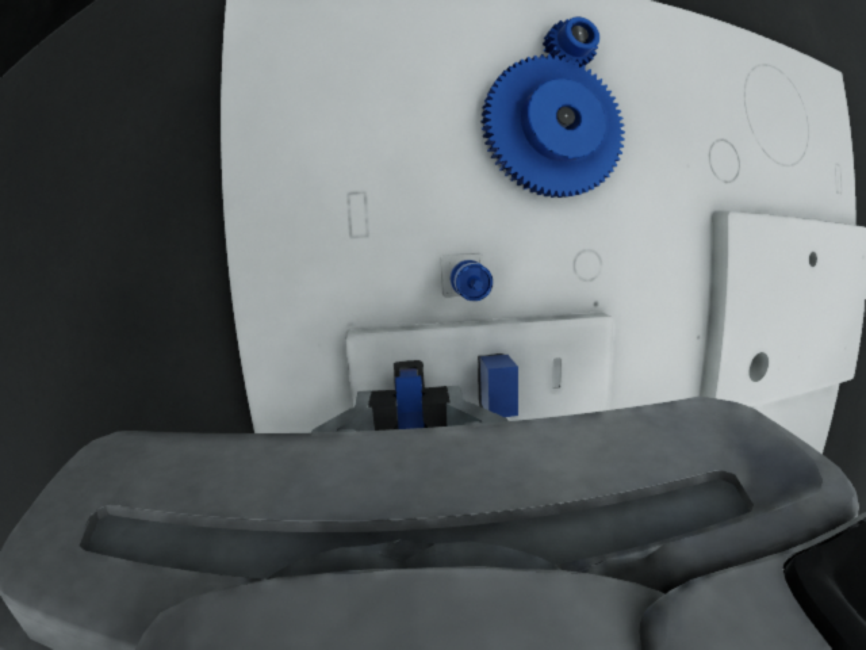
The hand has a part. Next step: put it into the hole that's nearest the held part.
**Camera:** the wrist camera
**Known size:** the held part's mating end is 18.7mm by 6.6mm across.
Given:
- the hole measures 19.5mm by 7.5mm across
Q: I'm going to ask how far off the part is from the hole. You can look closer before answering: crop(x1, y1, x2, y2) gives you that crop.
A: crop(340, 330, 480, 470)
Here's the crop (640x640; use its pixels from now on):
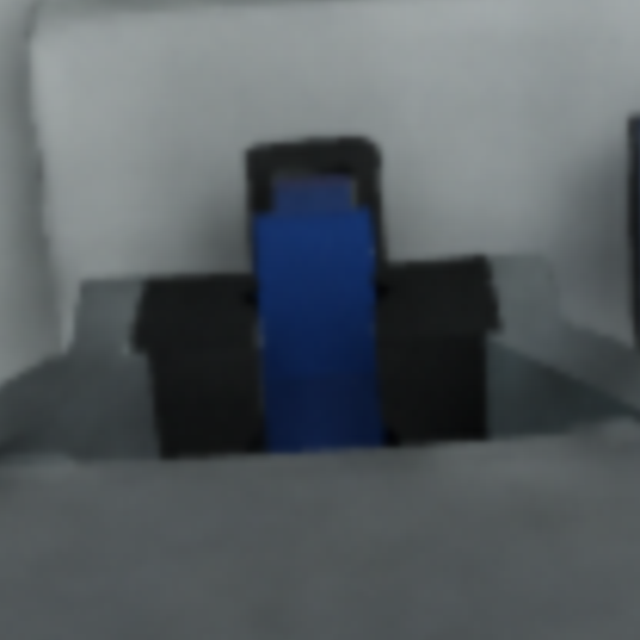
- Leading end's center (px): (319, 271)
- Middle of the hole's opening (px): (319, 267)
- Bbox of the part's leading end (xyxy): [274, 174, 362, 365]
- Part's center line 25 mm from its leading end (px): (324, 419)
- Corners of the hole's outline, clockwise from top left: (271, 169), (353, 163), (366, 361), (287, 367)
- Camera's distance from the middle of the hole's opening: 18.3 cm
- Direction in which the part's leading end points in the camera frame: [-0.06, -0.32, 0.94]
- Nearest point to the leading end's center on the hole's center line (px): (321, 289)
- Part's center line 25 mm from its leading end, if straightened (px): (327, 386)
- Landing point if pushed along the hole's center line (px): (317, 250)
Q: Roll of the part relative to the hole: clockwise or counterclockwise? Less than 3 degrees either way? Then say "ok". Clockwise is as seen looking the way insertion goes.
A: ok
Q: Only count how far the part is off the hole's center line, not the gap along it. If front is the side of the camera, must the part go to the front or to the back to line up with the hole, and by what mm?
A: To the back, 1.6 mm.
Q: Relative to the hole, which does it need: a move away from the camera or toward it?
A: away
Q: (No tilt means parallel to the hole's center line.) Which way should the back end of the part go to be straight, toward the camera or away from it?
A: Toward the camera, by 6.7°.
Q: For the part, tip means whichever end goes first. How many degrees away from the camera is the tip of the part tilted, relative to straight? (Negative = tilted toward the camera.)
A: -6.7°
